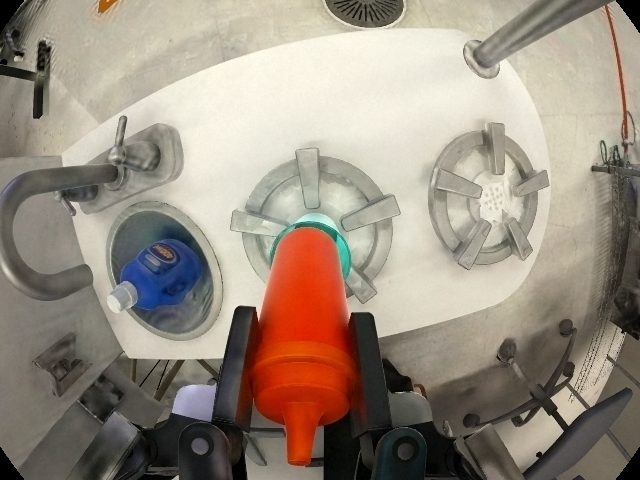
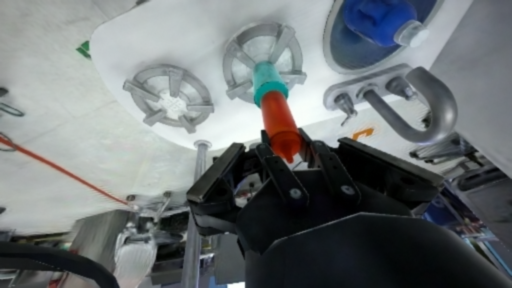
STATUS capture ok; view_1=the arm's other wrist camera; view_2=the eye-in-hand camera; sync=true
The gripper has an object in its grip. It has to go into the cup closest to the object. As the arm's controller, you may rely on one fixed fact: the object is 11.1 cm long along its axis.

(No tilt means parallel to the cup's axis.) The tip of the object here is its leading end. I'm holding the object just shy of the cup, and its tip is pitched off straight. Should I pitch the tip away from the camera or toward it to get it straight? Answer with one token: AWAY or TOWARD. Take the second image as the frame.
TOWARD

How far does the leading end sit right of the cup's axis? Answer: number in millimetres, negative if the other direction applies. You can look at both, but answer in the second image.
0.0

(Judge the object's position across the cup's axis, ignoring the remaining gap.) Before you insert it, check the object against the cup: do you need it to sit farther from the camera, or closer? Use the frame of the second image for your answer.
Closer
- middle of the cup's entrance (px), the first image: (310, 262)
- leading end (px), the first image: (307, 255)
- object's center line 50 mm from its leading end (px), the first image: (304, 315)
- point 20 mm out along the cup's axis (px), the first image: (307, 274)
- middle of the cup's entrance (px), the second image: (271, 97)
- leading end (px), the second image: (272, 102)
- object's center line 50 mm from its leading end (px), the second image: (278, 121)
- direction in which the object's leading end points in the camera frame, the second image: [-0.05, -0.66, 0.75]
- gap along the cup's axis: 4.0 mm
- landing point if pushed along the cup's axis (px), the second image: (272, 100)
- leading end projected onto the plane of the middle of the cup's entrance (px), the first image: (307, 253)

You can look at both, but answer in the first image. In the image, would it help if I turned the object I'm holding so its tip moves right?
Yes

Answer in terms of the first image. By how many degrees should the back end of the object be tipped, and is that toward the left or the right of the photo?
5°, toward the left.

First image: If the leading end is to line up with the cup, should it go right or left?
right
